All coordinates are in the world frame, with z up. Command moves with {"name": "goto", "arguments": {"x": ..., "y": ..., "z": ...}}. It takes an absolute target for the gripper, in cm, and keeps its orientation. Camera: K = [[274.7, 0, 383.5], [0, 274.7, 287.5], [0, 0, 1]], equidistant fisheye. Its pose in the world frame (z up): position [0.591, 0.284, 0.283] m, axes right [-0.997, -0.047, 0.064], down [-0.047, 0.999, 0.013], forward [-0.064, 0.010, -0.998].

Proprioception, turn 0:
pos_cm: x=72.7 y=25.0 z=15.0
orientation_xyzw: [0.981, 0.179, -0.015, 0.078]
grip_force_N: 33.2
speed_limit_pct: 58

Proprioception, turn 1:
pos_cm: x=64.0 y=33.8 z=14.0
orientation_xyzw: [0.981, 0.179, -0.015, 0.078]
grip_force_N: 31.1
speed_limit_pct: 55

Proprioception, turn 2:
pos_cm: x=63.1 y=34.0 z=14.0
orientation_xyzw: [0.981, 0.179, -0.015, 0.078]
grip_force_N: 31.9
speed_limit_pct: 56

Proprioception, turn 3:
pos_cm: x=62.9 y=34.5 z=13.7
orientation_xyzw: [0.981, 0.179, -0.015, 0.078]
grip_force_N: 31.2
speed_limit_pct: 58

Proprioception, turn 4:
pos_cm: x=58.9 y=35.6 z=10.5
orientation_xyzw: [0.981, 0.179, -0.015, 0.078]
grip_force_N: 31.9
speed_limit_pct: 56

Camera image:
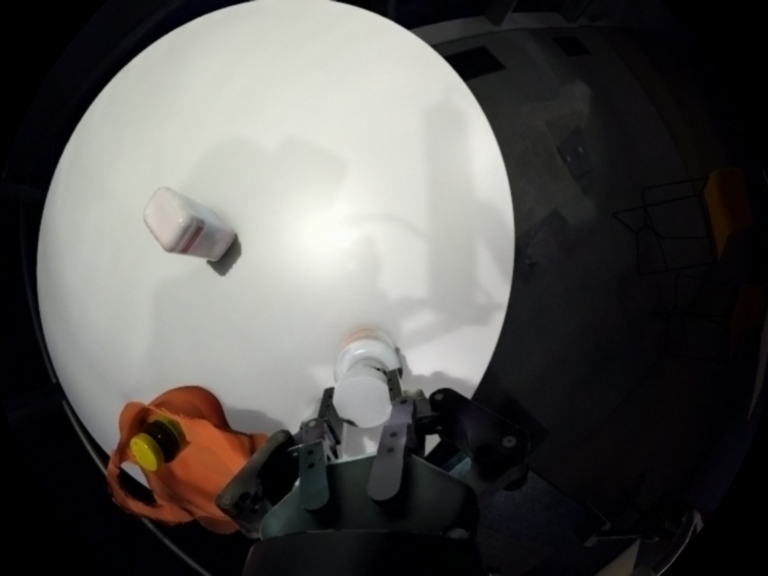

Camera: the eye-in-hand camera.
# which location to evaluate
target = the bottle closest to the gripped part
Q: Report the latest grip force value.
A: 31.9 N
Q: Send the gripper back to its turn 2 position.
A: {"name": "goto", "arguments": {"x": 63.1, "y": 34.0, "z": 14.0}}
